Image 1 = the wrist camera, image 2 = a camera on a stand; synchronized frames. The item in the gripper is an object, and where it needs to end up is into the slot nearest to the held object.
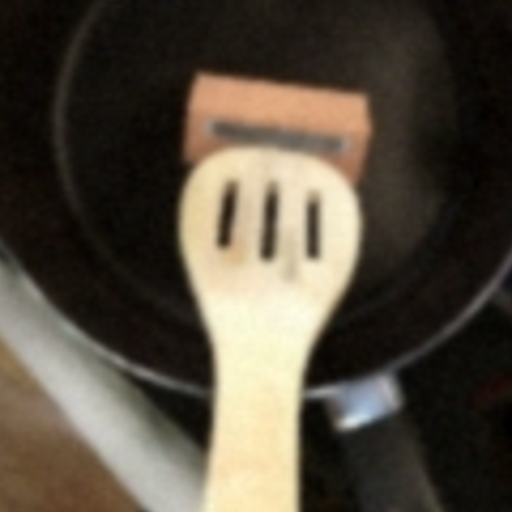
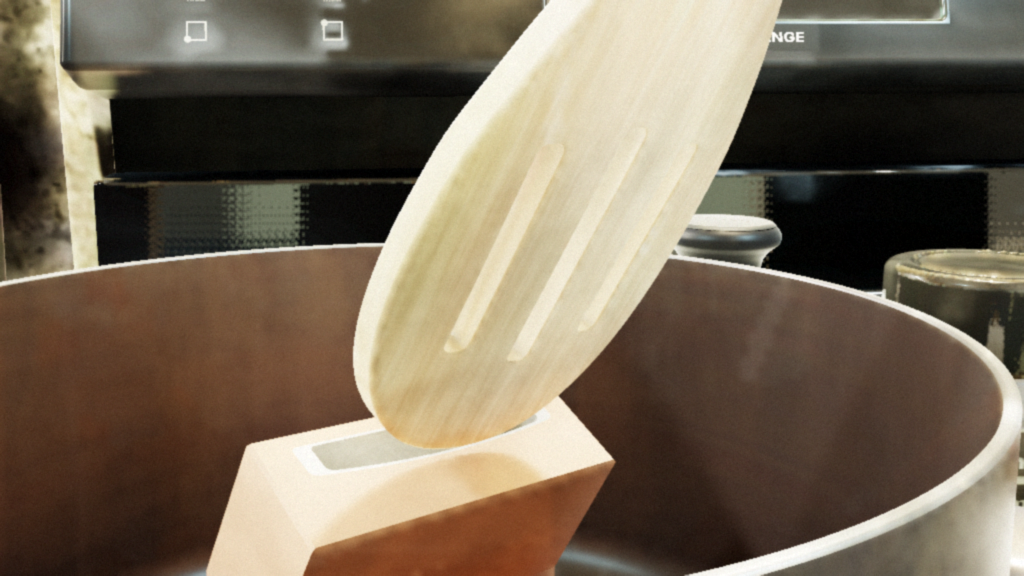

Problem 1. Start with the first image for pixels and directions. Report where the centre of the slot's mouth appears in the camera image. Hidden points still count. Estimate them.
(276, 138)
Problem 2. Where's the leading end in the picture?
(275, 155)
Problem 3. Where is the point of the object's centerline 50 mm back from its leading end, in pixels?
(270, 232)
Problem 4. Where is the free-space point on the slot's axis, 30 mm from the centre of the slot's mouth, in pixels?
(273, 180)
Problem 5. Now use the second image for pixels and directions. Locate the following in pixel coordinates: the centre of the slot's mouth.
(435, 435)
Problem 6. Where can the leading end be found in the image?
(459, 437)
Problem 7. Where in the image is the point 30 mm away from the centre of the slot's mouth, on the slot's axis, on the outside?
(494, 304)
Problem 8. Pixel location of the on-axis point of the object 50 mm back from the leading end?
(572, 199)
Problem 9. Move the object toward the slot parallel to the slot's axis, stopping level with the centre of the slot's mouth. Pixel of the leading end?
(451, 454)
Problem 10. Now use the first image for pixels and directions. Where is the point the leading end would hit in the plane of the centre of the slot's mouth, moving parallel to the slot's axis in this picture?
(275, 149)
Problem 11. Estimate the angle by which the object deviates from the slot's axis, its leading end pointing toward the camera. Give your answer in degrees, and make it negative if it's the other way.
0
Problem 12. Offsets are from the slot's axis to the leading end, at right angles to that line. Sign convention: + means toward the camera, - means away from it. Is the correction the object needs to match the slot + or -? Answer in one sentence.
The correction is +.
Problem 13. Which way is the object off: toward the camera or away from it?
Away from the camera, 4.7 mm.
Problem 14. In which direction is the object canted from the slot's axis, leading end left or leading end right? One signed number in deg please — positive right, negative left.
0
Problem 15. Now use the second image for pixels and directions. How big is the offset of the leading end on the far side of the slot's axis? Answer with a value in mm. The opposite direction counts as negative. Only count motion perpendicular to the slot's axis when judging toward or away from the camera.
-2.7
